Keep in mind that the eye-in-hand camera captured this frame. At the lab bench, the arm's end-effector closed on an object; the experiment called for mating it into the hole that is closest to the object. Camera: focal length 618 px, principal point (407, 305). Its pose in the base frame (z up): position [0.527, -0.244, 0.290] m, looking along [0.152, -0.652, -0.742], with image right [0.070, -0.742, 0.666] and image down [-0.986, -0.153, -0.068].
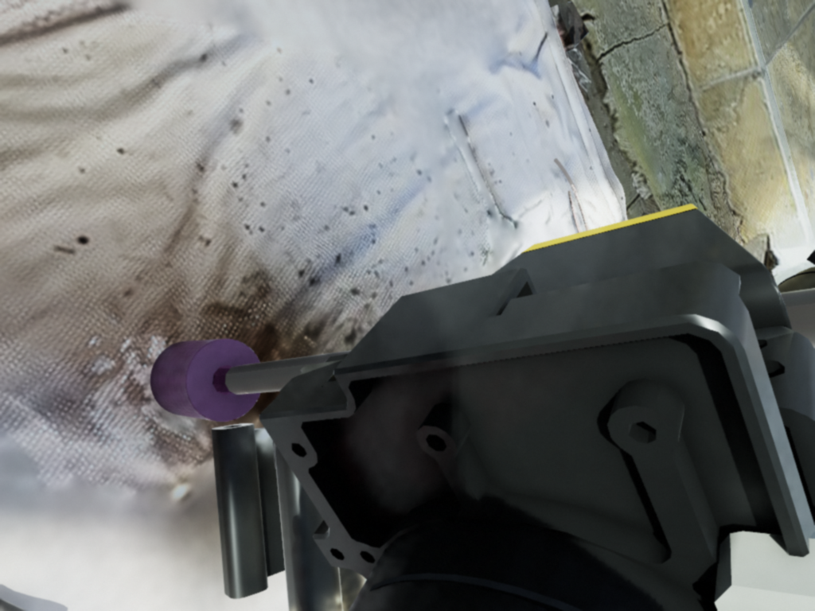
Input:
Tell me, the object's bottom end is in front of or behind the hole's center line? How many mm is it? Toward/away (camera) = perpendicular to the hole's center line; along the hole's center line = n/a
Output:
3 mm in front

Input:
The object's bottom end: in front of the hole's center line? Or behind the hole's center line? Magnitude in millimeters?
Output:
3 mm in front

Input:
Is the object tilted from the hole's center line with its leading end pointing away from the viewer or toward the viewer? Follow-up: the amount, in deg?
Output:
6.2° toward

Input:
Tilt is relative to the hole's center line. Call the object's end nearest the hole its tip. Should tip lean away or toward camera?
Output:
away

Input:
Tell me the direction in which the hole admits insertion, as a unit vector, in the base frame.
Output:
[0.00, 0.00, -1.00]

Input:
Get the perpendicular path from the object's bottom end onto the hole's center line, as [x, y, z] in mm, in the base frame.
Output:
[-0.1, -2.9, 0.0]

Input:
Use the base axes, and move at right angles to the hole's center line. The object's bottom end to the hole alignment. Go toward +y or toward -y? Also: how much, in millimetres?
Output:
3 mm -y

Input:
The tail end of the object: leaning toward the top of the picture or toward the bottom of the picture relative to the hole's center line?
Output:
up

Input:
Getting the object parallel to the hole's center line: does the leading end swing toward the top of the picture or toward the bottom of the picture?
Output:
up

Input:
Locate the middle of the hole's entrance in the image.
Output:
(226, 379)

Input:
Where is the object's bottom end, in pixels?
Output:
(235, 380)

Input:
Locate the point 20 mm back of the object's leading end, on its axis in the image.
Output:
(264, 377)

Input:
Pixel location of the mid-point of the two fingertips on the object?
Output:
(670, 298)

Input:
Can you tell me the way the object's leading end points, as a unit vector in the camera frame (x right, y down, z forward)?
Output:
[-0.74, 0.13, 0.65]

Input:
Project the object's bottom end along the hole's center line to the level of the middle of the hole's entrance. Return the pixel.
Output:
(220, 379)

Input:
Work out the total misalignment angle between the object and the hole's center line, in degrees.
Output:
7.6
